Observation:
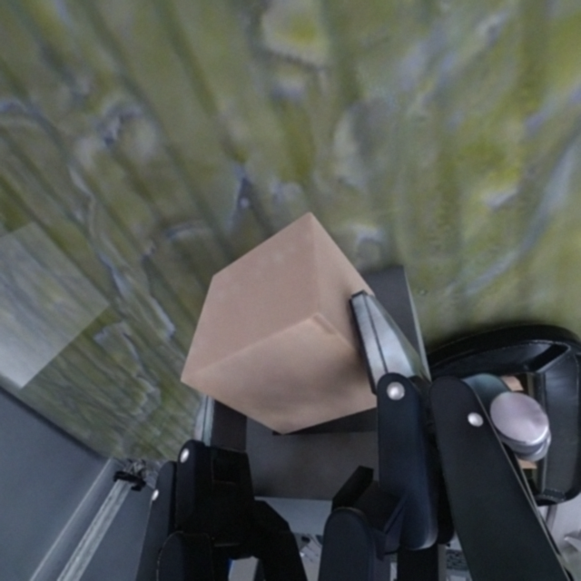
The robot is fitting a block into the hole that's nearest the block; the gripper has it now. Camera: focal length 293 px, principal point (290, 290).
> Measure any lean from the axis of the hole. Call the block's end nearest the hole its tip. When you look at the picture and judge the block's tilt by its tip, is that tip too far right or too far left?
The tip is too far right.
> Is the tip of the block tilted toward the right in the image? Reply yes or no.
yes
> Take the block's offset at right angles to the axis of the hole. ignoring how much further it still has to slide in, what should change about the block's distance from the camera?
make it farther
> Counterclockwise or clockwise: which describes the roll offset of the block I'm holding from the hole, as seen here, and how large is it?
Counterclockwise, 6°.
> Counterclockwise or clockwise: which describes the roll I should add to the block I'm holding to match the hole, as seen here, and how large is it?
Clockwise, 6°.
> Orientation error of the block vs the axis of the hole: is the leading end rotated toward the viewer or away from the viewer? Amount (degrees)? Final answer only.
away, 4 degrees
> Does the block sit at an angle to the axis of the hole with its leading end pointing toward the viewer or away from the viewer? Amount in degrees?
away, 4 degrees
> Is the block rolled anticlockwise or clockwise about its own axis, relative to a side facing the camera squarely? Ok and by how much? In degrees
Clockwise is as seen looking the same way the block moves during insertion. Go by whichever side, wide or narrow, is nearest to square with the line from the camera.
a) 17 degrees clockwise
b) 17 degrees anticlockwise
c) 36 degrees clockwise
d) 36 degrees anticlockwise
c
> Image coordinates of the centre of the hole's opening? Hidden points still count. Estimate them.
(335, 377)
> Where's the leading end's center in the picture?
(331, 360)
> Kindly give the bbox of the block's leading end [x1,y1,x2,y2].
[282, 293, 405, 435]
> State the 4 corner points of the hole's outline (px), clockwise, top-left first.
(294, 343), (390, 326), (401, 430), (271, 435)
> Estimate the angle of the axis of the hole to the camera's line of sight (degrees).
42 degrees
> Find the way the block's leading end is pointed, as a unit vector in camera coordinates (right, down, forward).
[0.60, 0.59, 0.54]
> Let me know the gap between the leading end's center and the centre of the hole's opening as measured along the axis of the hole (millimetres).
14.9 mm
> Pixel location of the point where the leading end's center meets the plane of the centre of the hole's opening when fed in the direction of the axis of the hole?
(341, 378)
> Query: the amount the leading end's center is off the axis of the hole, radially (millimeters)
3.4 mm
